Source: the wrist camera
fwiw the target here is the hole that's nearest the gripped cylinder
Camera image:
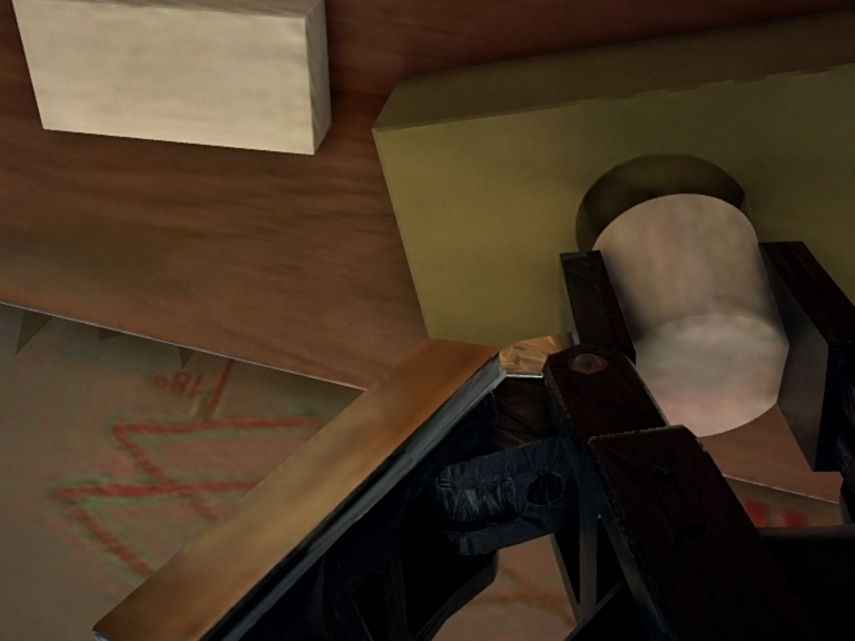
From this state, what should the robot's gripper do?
Swing the gripped cylinder's tail end 9° left and 10° towards the camera, pivoting on its leading end. Shift the gripped cylinder 2 mm left. Then guide it straight in.
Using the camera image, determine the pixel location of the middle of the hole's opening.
(662, 230)
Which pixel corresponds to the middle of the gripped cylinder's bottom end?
(671, 257)
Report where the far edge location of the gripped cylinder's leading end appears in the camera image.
(669, 315)
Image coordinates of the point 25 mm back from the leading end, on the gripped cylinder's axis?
(697, 361)
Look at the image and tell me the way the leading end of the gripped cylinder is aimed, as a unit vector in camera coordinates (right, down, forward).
[0.01, -0.71, 0.71]
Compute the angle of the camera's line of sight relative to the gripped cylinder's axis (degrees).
43°
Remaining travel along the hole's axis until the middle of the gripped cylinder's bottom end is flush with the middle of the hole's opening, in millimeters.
10 mm
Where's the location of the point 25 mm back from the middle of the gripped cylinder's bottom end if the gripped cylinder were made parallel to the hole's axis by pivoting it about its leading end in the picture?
(672, 341)
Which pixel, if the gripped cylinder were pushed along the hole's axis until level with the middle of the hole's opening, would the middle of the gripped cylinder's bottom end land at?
(671, 227)
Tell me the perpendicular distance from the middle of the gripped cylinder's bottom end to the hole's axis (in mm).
2 mm
